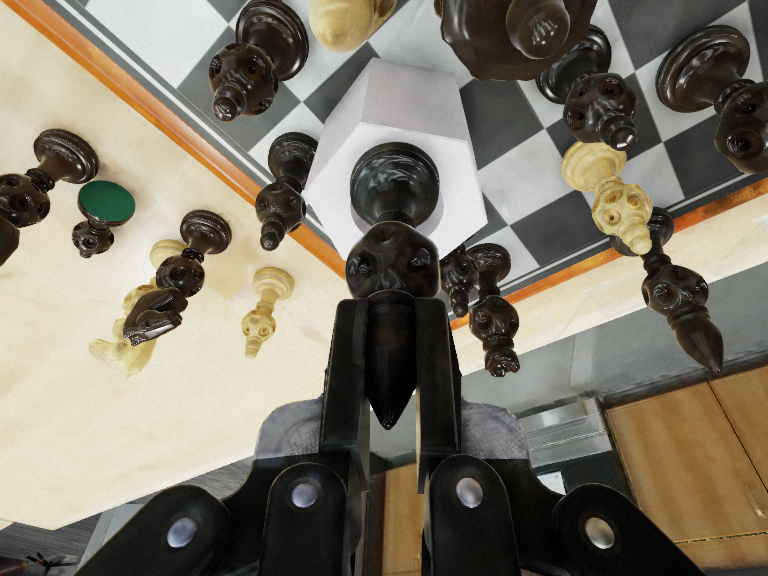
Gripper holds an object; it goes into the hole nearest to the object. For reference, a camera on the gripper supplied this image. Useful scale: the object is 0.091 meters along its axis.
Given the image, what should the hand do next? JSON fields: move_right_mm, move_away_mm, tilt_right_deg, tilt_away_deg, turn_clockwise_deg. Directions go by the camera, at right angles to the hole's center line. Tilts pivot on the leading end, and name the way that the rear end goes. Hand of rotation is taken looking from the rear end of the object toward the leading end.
{"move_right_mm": 1.1, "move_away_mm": 12.8, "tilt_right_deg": -1, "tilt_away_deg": 1, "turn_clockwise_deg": 0}
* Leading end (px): (395, 182)
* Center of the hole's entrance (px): (397, 209)
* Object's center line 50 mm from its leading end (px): (393, 283)
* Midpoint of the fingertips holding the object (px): (392, 324)
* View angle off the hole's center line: 36°
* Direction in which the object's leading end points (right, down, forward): [0.03, -0.71, 0.70]
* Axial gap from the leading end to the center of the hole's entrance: 0.25 cm
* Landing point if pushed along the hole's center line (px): (395, 178)
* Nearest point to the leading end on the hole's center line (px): (397, 212)
